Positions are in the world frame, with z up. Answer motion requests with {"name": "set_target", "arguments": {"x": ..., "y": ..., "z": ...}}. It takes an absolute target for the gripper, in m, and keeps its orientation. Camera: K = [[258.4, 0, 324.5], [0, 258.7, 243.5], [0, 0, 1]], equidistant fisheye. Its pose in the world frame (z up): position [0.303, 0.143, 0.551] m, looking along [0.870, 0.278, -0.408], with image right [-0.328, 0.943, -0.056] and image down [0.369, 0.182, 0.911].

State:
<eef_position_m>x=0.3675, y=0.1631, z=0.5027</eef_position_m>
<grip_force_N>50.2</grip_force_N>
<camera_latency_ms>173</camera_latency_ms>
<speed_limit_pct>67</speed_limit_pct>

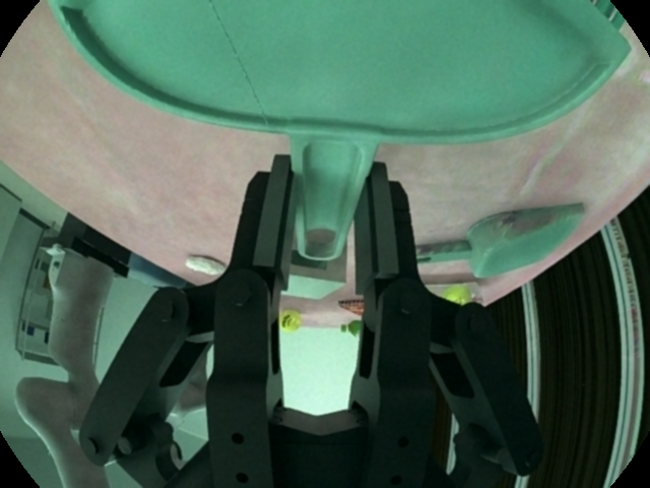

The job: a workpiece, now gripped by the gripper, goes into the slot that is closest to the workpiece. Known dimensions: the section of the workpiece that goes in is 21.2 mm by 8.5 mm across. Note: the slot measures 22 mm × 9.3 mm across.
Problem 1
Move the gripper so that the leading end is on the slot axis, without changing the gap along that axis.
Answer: {"name": "set_target", "arguments": {"x": 0.3675, "y": 0.1634, "z": 0.4996}}
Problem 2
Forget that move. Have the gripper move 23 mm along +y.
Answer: {"name": "set_target", "arguments": {"x": 0.3675, "y": 0.1861, "z": 0.5027}}
